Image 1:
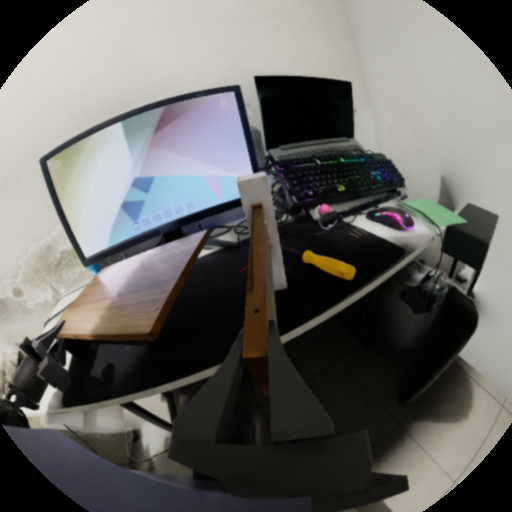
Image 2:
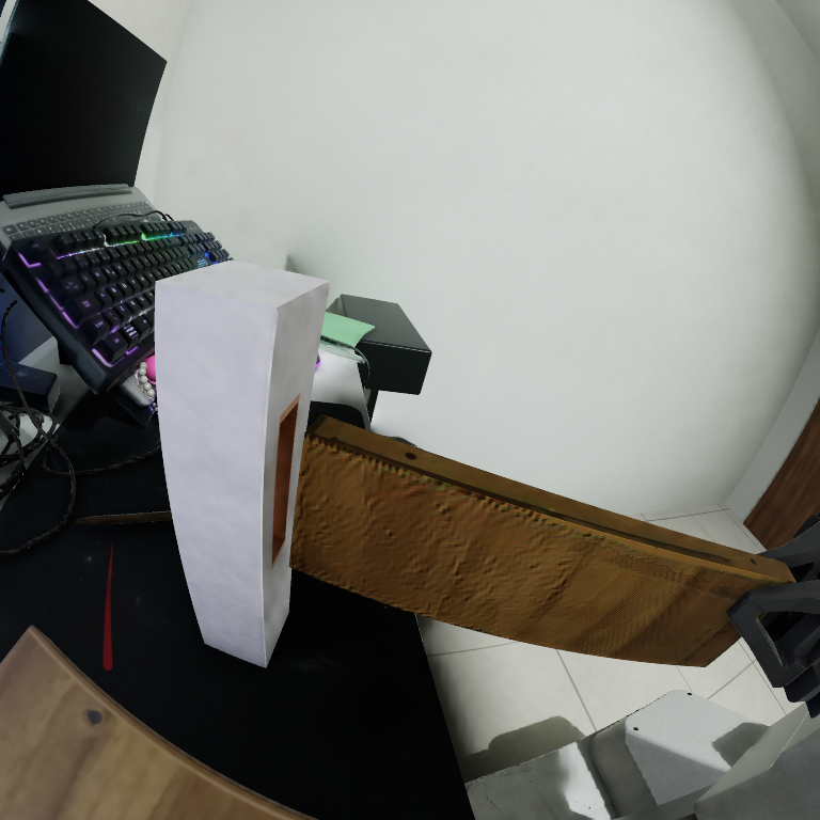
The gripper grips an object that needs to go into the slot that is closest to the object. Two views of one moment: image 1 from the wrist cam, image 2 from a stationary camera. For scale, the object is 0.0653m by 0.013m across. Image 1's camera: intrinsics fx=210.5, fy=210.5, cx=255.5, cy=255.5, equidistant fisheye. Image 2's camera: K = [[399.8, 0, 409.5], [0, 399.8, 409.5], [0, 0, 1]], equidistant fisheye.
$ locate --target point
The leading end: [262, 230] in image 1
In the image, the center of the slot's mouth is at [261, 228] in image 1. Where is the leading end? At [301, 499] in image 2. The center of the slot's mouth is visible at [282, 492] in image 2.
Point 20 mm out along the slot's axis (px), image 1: [262, 234]
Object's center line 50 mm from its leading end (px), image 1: [262, 248]
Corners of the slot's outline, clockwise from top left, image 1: [251, 206], [262, 204], [270, 247], [260, 249]
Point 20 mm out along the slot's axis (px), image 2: [335, 509]
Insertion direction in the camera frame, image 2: [-0.96, -0.28, -0.01]
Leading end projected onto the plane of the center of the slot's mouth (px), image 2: [282, 492]
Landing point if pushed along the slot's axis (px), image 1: [261, 228]
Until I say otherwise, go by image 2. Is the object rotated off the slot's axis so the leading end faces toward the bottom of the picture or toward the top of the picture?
Up
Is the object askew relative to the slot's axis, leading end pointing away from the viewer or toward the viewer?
Away
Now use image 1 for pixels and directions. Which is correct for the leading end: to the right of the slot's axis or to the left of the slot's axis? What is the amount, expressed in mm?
Right, 0.1 mm
